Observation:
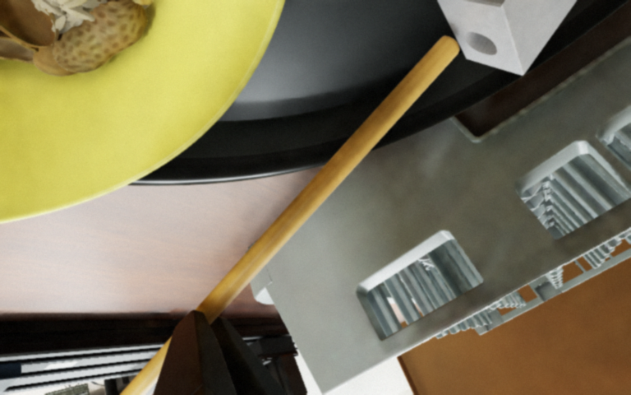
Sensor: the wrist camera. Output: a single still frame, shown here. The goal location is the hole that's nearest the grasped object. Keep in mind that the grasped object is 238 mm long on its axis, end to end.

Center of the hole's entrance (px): (480,43)
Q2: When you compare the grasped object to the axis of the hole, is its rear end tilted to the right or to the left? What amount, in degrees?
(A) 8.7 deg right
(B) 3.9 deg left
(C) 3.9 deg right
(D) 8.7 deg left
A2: D
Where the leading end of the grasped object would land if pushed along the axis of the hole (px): (458,34)
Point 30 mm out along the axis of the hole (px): (421,128)
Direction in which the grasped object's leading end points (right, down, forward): [0.67, -0.73, -0.12]
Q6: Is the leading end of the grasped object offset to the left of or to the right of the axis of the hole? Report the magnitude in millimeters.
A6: 7.1 mm left
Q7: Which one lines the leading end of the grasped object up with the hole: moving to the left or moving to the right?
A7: Right
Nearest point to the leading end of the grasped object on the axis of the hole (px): (474,51)
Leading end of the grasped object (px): (452,42)
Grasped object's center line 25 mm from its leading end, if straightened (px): (405,111)
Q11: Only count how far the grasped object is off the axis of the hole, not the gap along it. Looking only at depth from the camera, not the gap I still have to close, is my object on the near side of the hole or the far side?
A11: It's on the far side.
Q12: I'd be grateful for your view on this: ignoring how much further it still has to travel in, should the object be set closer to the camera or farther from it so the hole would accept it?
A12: closer
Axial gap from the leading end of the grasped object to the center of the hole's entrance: 2.8 mm
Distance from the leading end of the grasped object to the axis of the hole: 7.6 mm
